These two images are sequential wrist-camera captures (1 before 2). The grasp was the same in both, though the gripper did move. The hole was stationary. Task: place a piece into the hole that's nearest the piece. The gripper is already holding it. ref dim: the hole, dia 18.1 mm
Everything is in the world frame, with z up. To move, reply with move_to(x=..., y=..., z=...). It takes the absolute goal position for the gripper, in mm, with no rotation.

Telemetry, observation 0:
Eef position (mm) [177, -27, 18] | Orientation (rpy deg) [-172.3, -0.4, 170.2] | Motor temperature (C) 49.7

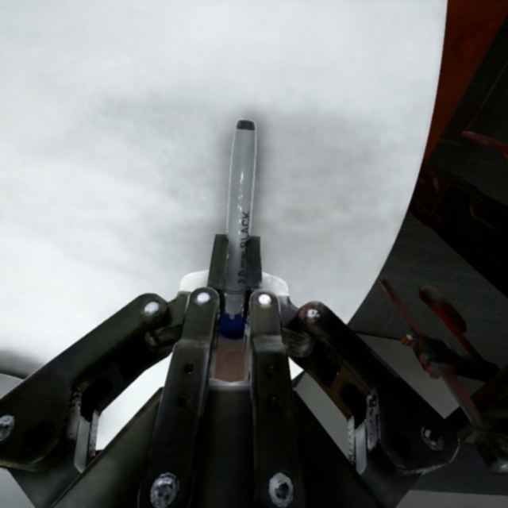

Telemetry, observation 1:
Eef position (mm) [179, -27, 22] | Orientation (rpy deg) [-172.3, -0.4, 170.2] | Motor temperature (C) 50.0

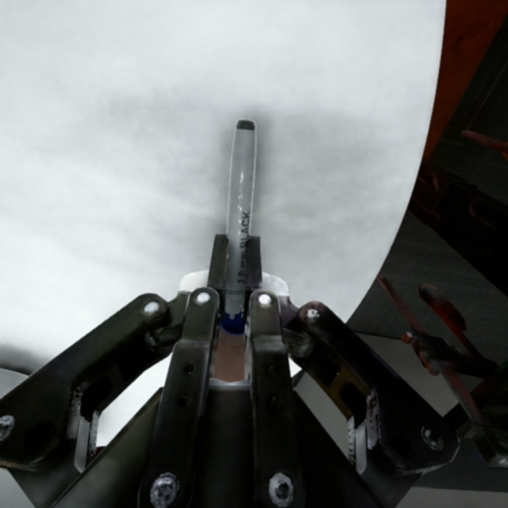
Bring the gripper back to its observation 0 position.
move_to(x=177, y=-27, z=18)
